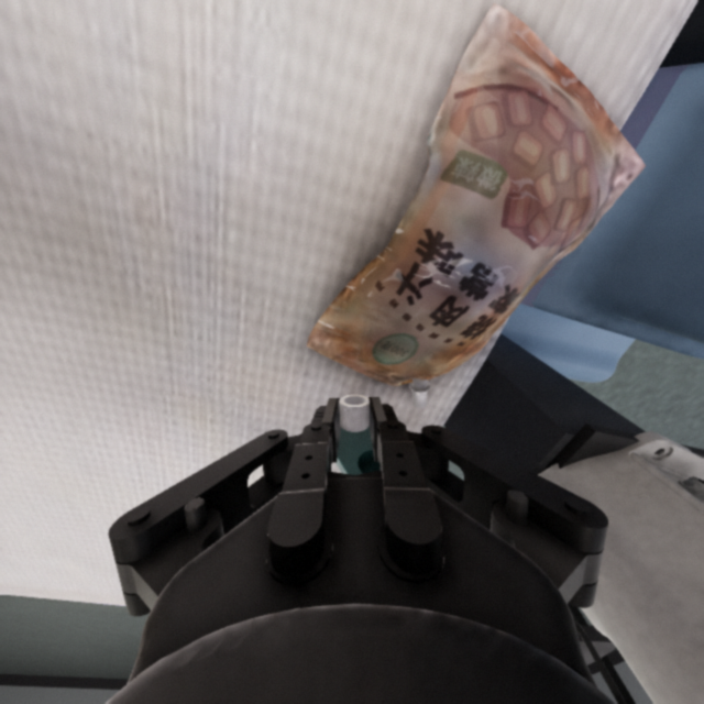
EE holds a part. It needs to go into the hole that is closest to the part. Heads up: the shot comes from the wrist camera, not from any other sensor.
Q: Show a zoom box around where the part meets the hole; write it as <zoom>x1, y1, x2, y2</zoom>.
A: <zoom>310, 400, 430, 520</zoom>
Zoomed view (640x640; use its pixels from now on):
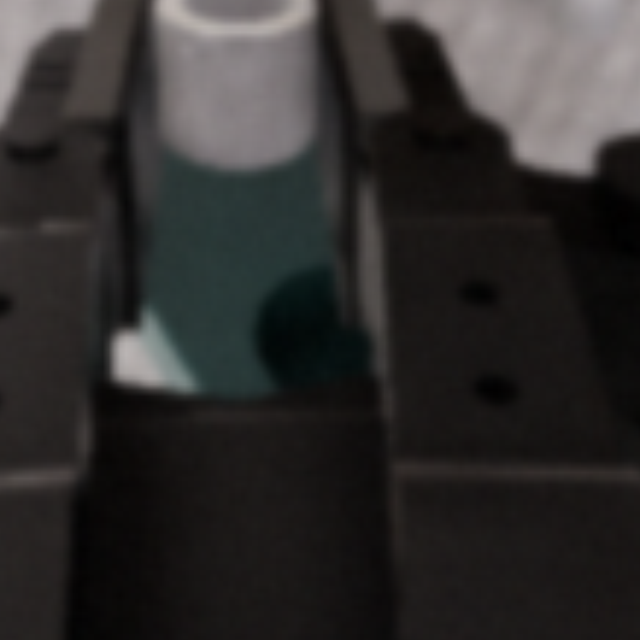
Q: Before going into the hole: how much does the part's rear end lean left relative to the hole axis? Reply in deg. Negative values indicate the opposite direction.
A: -8
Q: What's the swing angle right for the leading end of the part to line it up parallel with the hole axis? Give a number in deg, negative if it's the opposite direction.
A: 8
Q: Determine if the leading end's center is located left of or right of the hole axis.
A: Left
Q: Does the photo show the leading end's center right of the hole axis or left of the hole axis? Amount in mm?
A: Left, 8 mm
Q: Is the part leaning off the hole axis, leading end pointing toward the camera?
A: Yes
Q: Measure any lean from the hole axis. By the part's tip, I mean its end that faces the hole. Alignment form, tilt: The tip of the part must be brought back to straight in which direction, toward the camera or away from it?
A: The tip must be brought back 14° away from the camera.
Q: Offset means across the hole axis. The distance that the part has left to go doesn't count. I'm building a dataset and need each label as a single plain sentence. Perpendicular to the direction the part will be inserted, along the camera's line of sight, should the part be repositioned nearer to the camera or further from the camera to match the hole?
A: It should be repositioned nearer to the camera.
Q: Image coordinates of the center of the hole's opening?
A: (332, 329)
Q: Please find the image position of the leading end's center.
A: (237, 129)
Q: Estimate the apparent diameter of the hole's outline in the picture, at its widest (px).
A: 157 px
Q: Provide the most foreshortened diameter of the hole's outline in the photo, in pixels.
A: 136 px
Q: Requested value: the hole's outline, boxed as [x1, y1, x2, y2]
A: [254, 265, 411, 401]
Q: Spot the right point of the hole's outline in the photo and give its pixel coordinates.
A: (410, 318)
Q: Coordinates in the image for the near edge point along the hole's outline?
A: (344, 401)
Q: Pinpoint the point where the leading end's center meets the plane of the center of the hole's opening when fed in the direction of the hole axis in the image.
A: (266, 307)
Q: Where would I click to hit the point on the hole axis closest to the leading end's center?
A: (308, 149)
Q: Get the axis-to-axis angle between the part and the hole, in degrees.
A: 16°
